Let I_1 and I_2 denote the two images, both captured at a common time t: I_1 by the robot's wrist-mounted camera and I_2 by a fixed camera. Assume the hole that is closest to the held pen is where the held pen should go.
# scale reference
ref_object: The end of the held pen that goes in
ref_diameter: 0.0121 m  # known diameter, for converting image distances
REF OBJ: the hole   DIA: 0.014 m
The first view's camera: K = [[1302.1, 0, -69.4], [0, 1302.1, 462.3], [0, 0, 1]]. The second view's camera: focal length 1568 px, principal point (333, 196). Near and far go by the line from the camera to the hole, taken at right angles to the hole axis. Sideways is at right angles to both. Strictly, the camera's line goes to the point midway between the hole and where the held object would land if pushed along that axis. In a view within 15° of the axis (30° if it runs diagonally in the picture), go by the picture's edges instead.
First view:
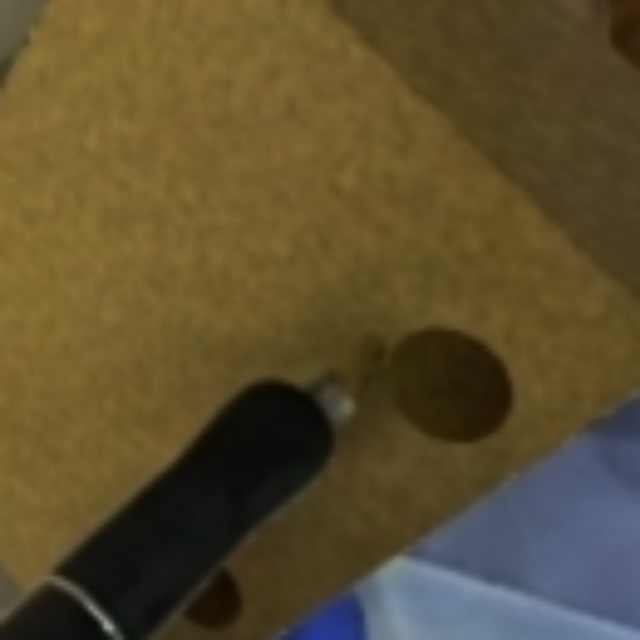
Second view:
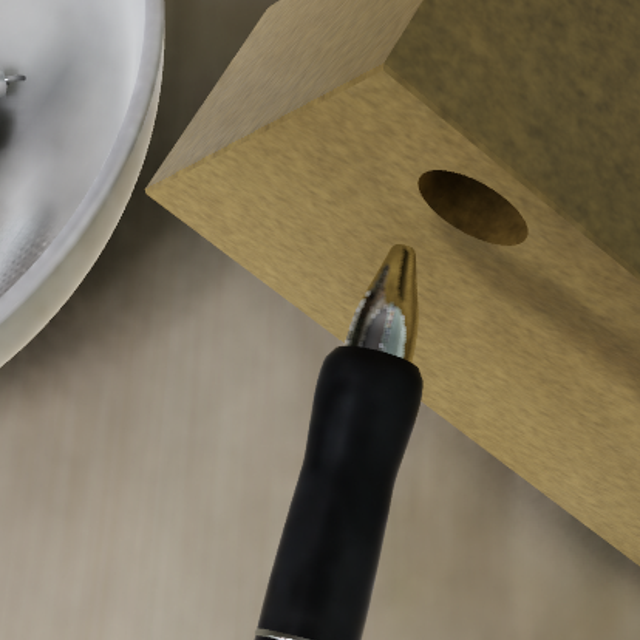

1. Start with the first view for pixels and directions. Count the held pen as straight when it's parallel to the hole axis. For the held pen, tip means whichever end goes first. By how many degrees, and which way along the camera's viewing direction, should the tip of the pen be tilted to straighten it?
16.3° away from the camera
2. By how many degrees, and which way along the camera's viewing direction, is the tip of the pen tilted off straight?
16.3° toward the camera
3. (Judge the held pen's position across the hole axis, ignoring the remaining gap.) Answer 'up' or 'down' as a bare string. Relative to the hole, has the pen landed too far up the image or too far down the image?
up
